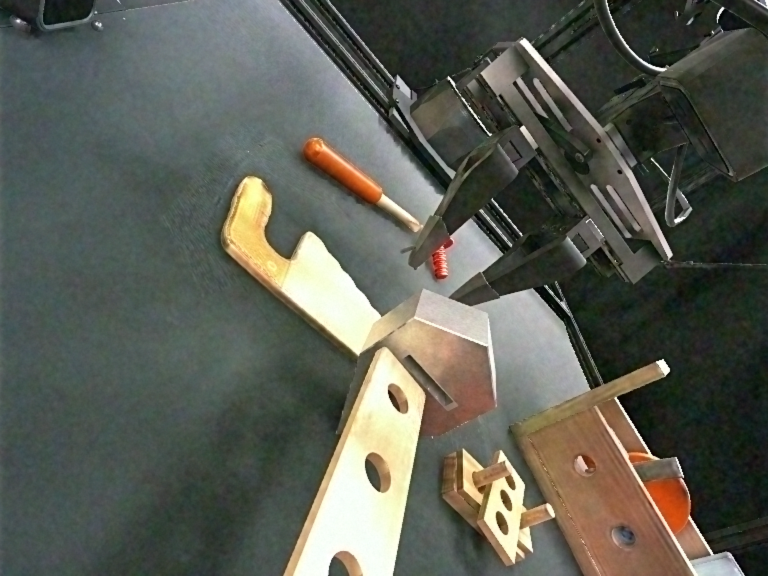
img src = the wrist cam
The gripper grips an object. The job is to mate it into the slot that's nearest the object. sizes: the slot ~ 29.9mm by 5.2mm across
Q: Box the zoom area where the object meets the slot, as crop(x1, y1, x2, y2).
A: crop(220, 206, 590, 576)
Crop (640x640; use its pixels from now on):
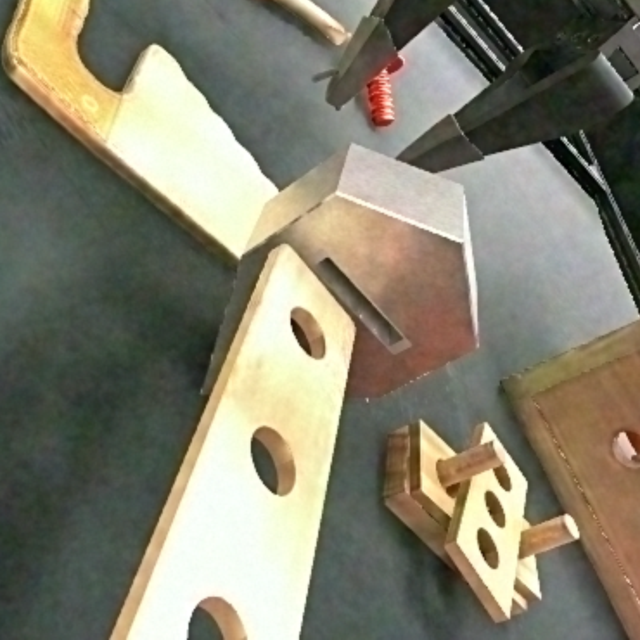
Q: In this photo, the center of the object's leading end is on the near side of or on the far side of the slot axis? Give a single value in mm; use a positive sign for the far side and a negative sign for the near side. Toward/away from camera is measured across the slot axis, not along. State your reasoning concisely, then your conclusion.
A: Leading end at (314, 286), slot at (358, 302)
Gap along the axis ≈ 2.3 mm
Pushed straight in, it lands at (315, 281)
Its miss has a component of 10.2 px to the near side
Scale that way ≈ 3.21 px/mm
Offset = 10.2 / 3.21 = 3.2 mm
Answer: -3.2
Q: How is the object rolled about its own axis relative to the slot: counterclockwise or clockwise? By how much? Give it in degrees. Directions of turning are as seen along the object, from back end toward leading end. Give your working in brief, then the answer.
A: Across its leading end, its midline runs from (278, 244) to (349, 327)
Matched to the slot, that would run from (277, 245) to (350, 326)
So it's rolled about 2° clockwise
Answer: 2 degrees clockwise
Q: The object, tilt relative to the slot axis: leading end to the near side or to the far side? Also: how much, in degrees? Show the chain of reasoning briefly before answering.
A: If it were straight, the object would be seen about 38° from end-on
It's seen about 34° from end-on
Its back end leans 38 - 34 = 4° to the near side, so its leading end points to the far side
Answer: 4 degrees to the far side
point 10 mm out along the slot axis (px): (354, 328)
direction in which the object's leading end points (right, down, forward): [0.19, -0.38, 0.90]
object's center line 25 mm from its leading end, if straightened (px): (295, 354)
